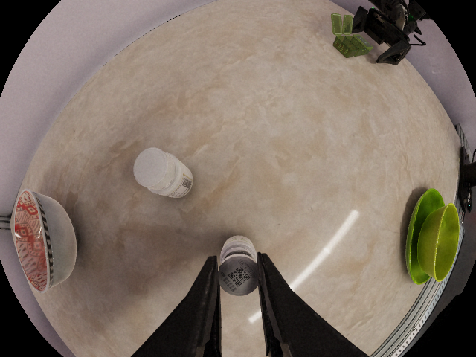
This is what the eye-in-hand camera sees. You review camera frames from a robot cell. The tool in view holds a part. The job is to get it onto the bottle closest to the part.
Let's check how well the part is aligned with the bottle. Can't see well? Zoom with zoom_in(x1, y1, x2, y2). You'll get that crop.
zoom_in(180, 230, 280, 330)
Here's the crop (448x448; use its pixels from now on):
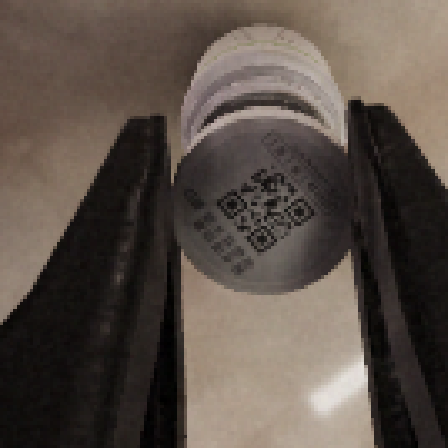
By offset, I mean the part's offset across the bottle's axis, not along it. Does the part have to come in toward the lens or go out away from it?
in
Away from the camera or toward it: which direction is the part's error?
Away from the camera.
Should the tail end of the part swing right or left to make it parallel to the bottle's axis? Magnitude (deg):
0 deg
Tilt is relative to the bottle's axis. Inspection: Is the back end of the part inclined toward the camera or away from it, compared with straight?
The back end is inclined 10° toward the camera.
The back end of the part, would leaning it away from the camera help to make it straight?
Yes
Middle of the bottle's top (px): (264, 158)
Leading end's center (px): (265, 193)
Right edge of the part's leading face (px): (357, 189)
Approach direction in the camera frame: [0.00, 0.18, 0.98]
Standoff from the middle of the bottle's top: 7.5 mm
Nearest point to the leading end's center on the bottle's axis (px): (265, 174)
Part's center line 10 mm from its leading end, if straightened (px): (266, 218)
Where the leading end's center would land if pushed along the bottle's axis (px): (265, 176)
